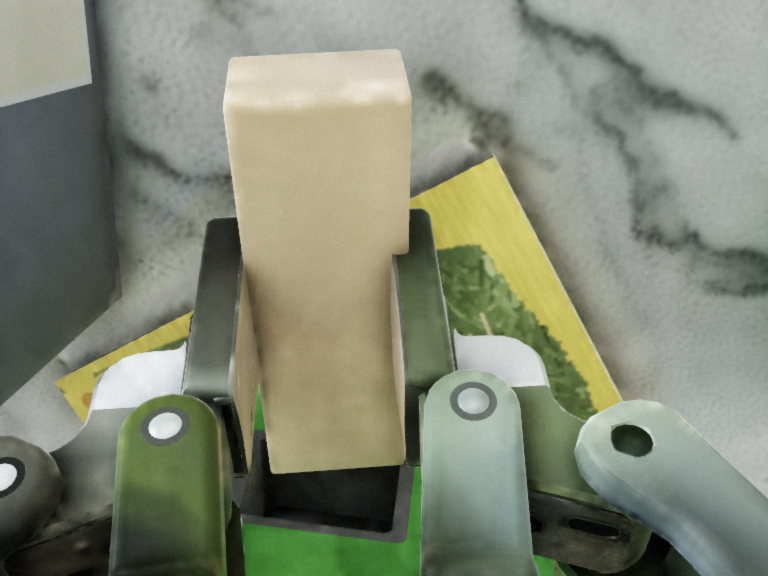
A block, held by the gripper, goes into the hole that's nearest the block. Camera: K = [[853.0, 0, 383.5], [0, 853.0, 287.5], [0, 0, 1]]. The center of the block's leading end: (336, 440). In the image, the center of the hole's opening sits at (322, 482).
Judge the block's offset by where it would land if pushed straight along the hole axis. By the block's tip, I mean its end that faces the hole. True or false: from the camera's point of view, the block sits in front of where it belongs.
False
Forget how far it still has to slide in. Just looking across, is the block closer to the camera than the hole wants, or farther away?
farther away
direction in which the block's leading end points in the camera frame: [0.03, 0.78, 0.63]
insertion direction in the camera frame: [-0.04, 0.79, 0.61]
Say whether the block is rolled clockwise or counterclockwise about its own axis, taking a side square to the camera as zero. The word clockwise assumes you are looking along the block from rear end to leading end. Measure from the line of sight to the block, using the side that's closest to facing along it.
clockwise
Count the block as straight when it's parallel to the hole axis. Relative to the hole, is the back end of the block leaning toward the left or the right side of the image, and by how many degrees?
Toward the left side, 4 degrees
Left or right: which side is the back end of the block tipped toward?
Left
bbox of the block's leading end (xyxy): [269, 406, 404, 476]
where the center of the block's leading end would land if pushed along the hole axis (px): (336, 474)
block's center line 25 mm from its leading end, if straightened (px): (336, 342)
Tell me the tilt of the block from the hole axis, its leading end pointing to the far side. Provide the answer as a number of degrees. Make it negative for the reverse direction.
1
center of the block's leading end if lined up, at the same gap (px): (322, 448)
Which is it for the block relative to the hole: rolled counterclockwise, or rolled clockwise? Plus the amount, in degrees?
12 deg counterclockwise
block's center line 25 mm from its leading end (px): (327, 344)
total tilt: 4 deg
